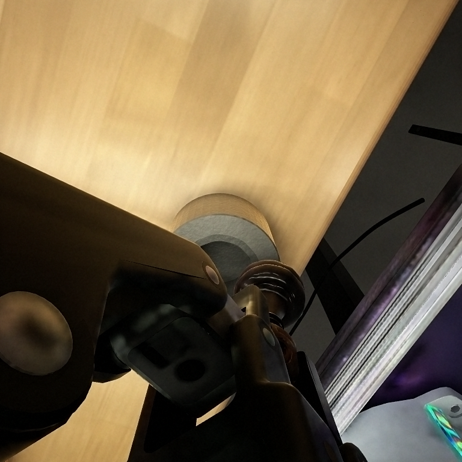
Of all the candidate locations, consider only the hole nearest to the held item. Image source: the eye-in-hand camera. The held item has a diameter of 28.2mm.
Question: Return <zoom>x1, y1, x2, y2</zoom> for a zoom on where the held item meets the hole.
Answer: <zoom>130, 120, 400, 390</zoom>
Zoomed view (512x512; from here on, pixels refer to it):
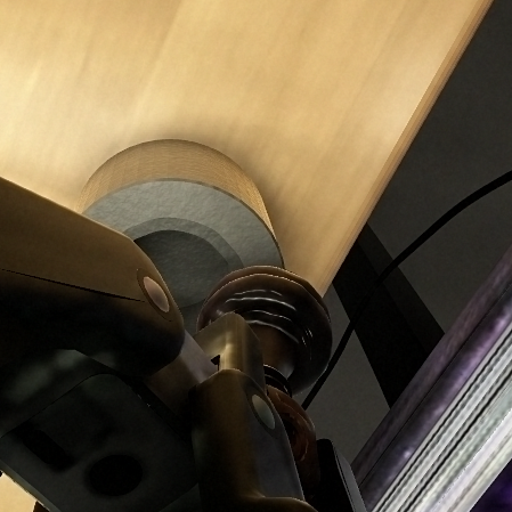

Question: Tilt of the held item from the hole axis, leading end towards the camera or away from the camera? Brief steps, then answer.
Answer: Leading end at (265, 323)
10 mm back along its center line: (262, 346)
If it were straight, that would be at (271, 348)
The difference has a component of 2.5 px towards the camera
At about 4.25 px/mm, that's 2.5 / 4.25 = 0.6 mm
Its rear end leans asin(0.6 / 10) = 3° that way, so its leading end points away from the camera
=> Away

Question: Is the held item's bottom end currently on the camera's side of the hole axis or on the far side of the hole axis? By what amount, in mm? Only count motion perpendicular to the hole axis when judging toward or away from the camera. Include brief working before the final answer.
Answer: Leading end at (265, 323), hole at (169, 290)
Gap along the axis ≈ 15.7 mm
Pushed straight in, it lands at (256, 289)
Its miss has a component of 9.8 px away from the camera
Scale that way ≈ 3.77 px/mm
Offset = 9.8 / 3.77 = 2.6 mm
=> 2.6 mm to the far side

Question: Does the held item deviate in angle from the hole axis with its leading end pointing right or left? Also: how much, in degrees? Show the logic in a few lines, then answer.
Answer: Leading end at (265, 323)
10 mm back along its center line: (262, 346)
If it were straight, that would be at (271, 348)
The difference has a component of 8.5 px left
At about 4.95 px/mm, that's 8.5 / 4.95 = 1.7 mm
Its rear end leans asin(1.7 / 10) = 10° that way, so its leading end points right
=> 10 degrees right

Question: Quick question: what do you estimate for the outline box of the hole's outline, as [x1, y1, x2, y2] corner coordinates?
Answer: [105, 230, 233, 345]

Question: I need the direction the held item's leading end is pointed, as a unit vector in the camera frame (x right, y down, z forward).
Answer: [0.15, -0.31, 0.94]

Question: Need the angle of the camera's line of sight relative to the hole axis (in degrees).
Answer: 27

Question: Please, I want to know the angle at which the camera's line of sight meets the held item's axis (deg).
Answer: 28
